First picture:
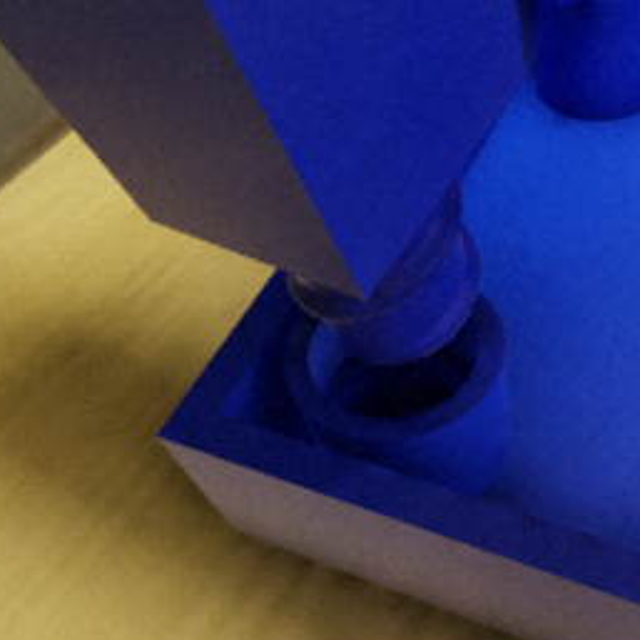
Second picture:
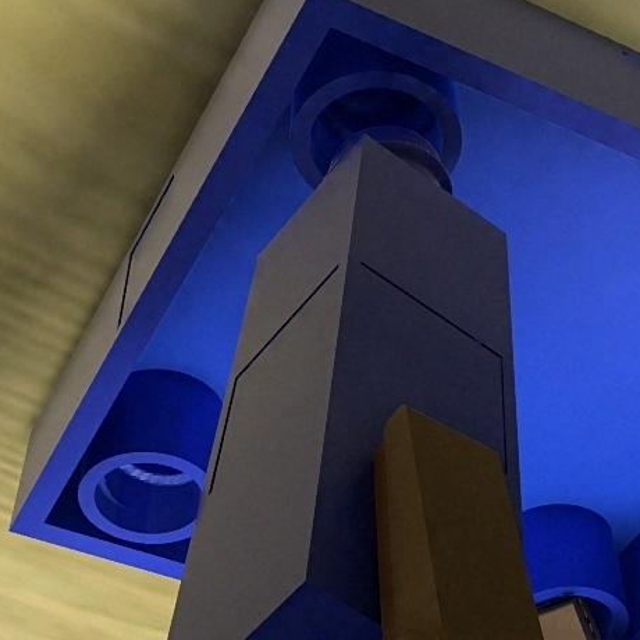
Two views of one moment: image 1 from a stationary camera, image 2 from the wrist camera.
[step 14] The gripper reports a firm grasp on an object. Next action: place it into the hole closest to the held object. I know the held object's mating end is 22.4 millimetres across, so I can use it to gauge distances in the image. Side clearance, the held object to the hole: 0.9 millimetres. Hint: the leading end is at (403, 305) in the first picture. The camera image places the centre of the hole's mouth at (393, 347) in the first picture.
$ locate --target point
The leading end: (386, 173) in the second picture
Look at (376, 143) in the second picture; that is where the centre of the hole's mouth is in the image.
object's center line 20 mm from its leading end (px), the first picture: (349, 190)
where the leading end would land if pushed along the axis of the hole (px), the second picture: (386, 153)
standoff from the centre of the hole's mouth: 6.1 mm

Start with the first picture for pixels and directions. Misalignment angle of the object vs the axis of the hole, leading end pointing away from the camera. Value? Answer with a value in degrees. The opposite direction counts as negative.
3
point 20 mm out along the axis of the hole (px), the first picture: (367, 234)

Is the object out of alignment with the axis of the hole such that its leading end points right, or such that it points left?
right

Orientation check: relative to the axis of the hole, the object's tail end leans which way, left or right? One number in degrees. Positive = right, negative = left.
-10
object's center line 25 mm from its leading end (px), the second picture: (380, 244)
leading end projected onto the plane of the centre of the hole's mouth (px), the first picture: (409, 335)

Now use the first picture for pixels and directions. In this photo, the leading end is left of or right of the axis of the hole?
right

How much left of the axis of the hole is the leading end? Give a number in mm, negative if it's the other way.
-2.5

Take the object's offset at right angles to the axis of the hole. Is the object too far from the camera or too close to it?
Too far from the camera, by 1.5 mm.

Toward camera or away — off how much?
1.5 mm away from the camera.
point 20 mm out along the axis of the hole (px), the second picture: (378, 211)

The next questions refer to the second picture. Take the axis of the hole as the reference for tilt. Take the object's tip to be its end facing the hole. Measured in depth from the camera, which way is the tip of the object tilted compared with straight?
Away from the camera

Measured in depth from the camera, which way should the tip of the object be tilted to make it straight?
Toward the camera
